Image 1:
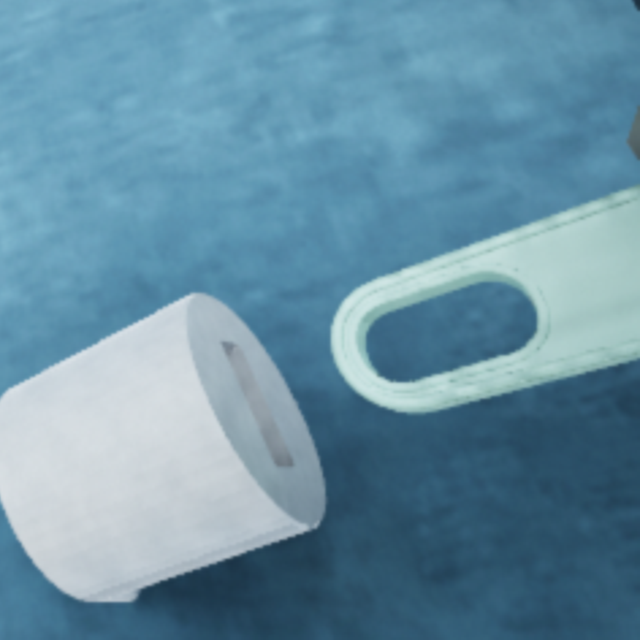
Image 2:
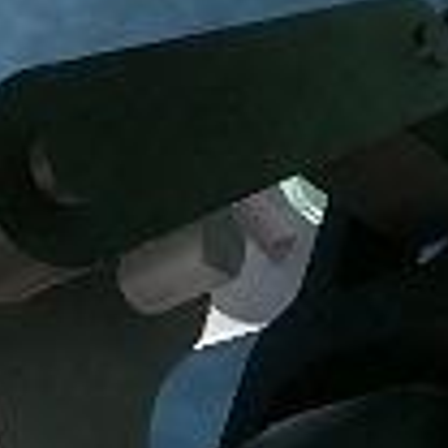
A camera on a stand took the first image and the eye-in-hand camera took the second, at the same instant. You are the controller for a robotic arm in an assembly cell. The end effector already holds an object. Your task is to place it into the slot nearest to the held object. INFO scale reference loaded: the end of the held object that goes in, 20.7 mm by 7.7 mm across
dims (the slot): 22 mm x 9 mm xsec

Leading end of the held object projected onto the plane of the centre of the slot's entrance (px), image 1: [255, 400]
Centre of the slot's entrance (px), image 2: [251, 211]

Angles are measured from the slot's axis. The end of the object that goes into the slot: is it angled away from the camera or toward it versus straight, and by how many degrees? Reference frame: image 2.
Toward the camera, 7°
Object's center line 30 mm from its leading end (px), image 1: [550, 300]
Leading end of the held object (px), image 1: [339, 364]
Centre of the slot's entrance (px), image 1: [257, 402]
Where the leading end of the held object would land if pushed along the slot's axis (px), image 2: [250, 211]
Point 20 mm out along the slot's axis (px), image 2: [316, 183]

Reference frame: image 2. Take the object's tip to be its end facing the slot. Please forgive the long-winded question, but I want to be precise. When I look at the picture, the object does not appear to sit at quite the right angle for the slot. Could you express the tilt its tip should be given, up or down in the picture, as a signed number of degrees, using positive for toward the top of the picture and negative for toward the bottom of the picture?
-3°
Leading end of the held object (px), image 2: [297, 190]
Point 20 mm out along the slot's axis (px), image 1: [371, 352]
